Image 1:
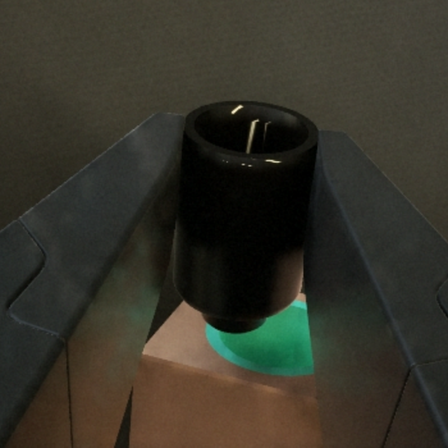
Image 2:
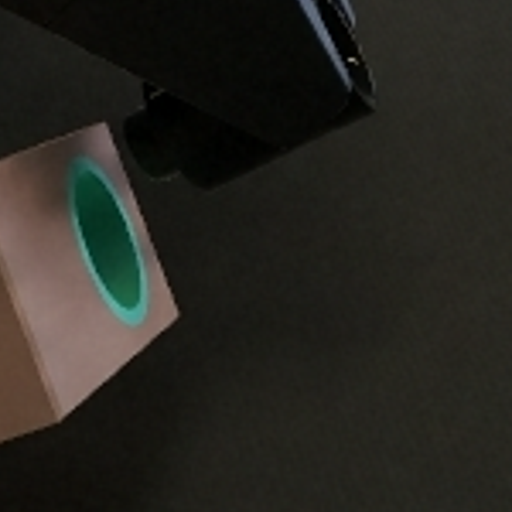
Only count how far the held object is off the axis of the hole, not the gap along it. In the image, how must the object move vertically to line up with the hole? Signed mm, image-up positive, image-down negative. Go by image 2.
-9.2 mm

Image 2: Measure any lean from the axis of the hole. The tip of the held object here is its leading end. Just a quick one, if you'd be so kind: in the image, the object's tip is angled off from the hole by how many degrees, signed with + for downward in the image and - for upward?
+6°

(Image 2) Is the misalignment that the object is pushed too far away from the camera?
Yes

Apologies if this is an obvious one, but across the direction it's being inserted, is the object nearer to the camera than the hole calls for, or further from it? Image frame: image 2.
further

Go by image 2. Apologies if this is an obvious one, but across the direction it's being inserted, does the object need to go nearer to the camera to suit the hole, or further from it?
nearer
